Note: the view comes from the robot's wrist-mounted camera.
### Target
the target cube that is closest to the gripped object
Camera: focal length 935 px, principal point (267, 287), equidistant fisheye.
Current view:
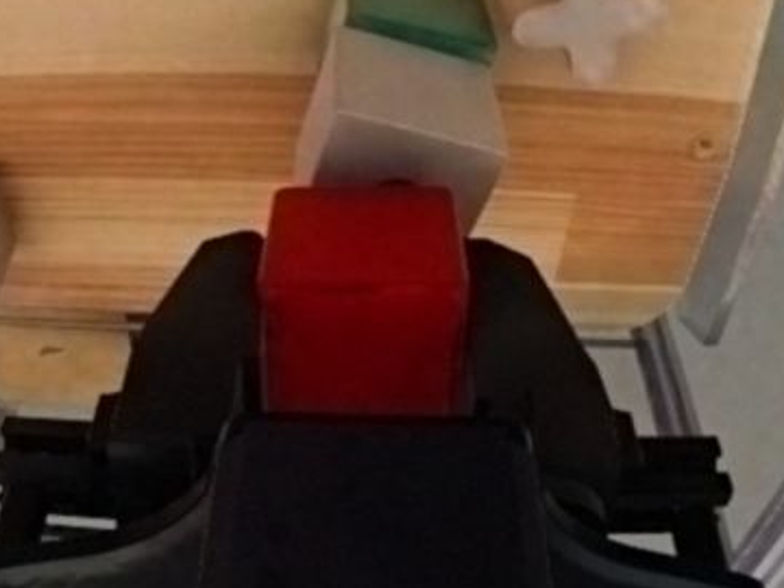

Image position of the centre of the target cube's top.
(396, 201)
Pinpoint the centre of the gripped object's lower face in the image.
(363, 260)
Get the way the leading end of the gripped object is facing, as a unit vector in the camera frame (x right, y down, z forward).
[0.08, -0.57, 0.81]
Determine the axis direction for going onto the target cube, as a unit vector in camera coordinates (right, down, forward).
[0.06, -0.70, 0.71]
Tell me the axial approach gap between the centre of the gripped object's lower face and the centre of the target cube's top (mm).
5.4 mm
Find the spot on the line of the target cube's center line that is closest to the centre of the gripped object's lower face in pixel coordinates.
(398, 222)
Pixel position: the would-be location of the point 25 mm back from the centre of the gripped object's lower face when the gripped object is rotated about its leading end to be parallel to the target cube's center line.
(365, 372)
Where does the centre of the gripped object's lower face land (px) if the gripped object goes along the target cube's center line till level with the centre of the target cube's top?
(362, 239)
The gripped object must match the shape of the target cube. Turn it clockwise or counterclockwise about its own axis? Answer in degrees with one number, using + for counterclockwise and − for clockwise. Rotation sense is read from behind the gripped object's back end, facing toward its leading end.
-17
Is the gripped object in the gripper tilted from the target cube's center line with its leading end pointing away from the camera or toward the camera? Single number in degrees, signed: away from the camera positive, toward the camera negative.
+9
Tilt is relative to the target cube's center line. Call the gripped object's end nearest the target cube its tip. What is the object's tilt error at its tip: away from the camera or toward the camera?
The tip is off by 9° away from the camera.
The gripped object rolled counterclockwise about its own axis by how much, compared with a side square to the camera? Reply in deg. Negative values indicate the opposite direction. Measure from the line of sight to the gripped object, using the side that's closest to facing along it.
-1
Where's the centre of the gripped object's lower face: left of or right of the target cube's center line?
Left
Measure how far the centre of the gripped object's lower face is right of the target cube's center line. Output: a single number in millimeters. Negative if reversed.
-6.2
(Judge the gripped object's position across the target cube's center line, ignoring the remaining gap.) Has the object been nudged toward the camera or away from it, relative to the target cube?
Away from it
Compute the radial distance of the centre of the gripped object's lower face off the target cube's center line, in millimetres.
10.3 mm
